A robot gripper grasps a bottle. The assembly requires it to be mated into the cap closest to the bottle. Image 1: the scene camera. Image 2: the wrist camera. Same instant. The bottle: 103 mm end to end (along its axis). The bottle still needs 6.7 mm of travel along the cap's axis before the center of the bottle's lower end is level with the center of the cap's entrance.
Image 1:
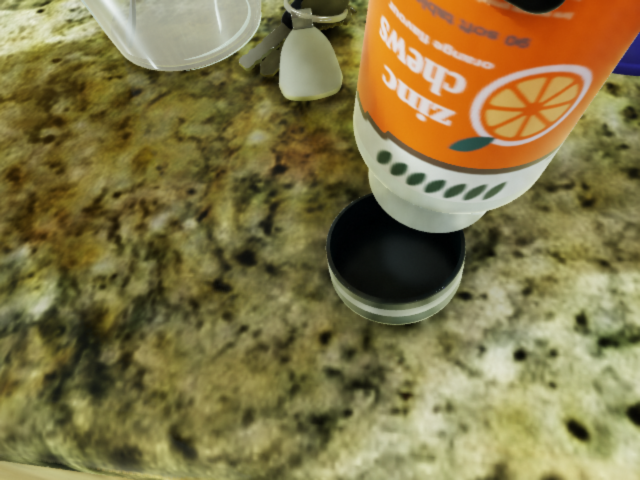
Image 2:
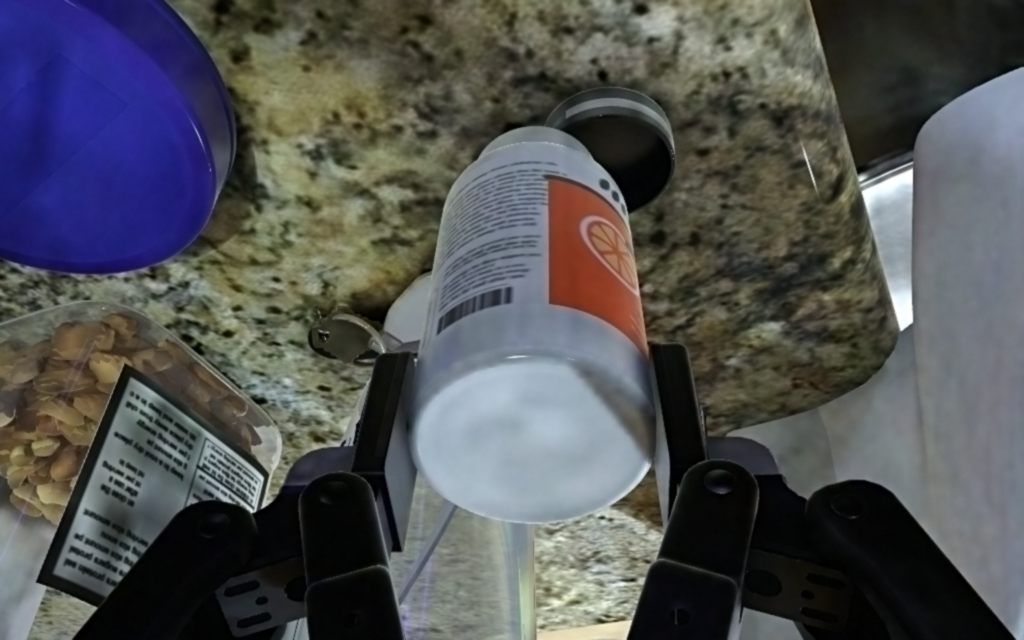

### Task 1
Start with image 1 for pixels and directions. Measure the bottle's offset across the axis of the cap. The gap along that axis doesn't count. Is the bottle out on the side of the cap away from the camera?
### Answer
Yes
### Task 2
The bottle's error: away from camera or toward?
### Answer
Away from the camera.
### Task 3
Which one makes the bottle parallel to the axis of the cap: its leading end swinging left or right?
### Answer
right
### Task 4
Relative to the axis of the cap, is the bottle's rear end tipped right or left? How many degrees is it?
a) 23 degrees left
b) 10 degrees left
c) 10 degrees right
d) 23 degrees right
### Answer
c
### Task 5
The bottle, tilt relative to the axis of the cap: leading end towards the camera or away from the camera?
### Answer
away
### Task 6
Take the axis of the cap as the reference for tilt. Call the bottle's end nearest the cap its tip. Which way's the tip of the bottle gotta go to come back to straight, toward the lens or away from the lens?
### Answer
Toward
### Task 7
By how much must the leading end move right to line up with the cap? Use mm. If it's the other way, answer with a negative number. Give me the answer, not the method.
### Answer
-10.1
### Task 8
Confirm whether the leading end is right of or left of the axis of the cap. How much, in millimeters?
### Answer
right, 10.1 mm
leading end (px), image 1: [431, 177]
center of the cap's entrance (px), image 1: [394, 242]
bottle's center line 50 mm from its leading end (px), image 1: [481, 46]
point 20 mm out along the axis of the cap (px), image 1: [393, 198]
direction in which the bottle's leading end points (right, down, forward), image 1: [-0.04, 0.46, 0.89]
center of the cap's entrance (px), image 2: [607, 169]
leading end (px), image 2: [535, 184]
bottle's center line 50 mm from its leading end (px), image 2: [534, 287]
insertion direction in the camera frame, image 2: [0.04, -0.77, 0.63]
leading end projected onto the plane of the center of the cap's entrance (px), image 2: [535, 168]
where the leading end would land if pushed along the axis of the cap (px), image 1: [430, 192]
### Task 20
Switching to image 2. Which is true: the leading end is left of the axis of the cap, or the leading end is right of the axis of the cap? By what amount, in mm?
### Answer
left, 21.0 mm
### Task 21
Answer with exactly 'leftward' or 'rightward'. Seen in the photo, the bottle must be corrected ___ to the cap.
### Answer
rightward
